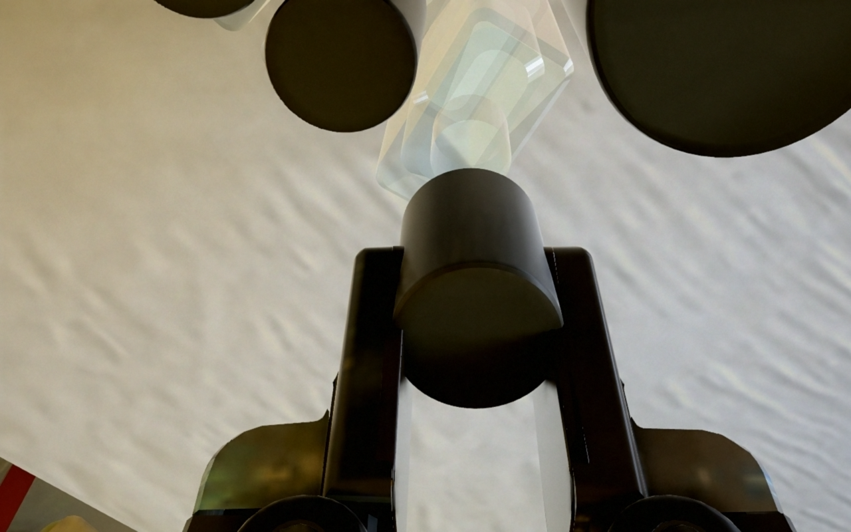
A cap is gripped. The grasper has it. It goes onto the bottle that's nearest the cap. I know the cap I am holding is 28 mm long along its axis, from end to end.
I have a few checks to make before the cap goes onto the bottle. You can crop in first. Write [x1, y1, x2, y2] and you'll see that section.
[290, 40, 650, 400]
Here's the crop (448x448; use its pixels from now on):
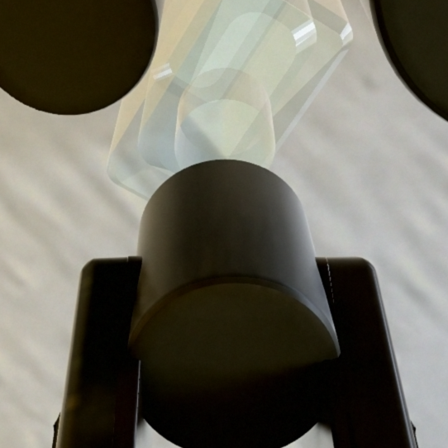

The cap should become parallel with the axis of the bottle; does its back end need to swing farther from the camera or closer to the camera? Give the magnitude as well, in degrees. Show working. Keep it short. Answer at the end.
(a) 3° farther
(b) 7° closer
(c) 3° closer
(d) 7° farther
If it were straight, the cap would be seen about 29° from end-on
It's seen about 26° from end-on
Its back end leans 29 - 26 = 3° closer to the camera, so its leading end points farther from the camera
=> a

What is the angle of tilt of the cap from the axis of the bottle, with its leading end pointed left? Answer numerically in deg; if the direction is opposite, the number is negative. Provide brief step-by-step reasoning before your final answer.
Leading end at (223, 238)
20 mm back along its center line: (230, 331)
If it were straight, that would be at (224, 339)
The difference has a component of 5.9 px right
At about 10.53 px/mm, that's 5.9 / 10.53 = 0.6 mm
Its back end leans asin(0.6 / 20) = 2° that way, so its leading end points left
=> +2

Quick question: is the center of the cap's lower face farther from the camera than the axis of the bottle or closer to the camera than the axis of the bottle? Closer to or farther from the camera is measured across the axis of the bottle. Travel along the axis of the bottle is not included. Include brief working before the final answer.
Leading end at (223, 238), bottle at (224, 147)
Gap along the axis ≈ 14.8 mm
Pushed straight on, it lands at (223, 182)
Its miss has a component of 35.1 px farther from the camera
Scale that way ≈ 7.35 px/mm
Offset = 35.1 / 7.35 = 4.8 mm
=> Farther

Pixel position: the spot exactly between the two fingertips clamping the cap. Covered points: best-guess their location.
(226, 325)

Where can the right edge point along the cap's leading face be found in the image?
(308, 236)

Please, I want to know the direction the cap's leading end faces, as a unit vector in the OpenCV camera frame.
[0.02, -0.48, 0.88]
